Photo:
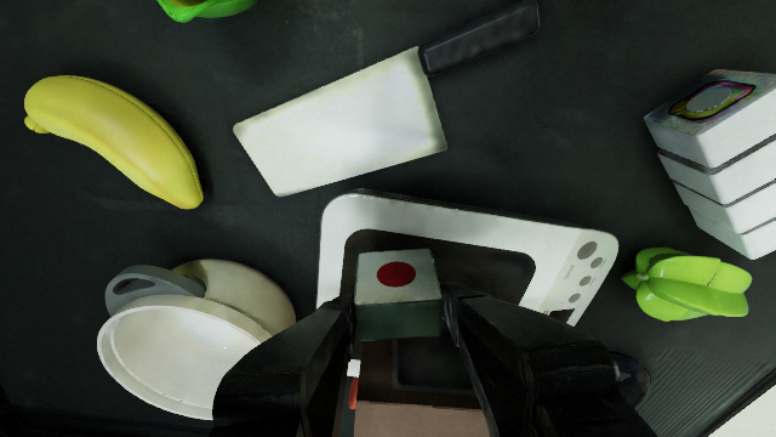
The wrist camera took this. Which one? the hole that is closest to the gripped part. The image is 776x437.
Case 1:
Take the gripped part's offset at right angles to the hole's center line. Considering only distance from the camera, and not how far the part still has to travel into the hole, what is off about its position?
It is too far from the camera
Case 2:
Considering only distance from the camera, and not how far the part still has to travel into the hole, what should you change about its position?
Move it closer to the camera
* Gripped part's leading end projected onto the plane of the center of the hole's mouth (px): (395, 326)
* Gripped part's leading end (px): (398, 307)
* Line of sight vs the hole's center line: 40°
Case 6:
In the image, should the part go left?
No
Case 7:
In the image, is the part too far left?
Yes
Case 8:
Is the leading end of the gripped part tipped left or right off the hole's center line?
Right
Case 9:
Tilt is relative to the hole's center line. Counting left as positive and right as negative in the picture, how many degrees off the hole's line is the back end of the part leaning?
9°
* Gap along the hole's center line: 13.4 mm
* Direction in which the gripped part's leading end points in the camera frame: [0.06, 0.87, 0.48]
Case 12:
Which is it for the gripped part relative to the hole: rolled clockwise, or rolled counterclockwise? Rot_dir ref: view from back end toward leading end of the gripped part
Counterclockwise
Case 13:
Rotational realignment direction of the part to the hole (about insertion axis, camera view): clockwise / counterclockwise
clockwise
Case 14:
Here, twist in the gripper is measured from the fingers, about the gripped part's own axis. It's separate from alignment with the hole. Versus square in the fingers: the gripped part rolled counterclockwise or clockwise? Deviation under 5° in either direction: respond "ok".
ok
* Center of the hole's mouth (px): (436, 349)
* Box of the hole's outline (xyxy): [397, 315, 484, 390]
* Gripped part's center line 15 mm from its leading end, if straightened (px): (401, 285)
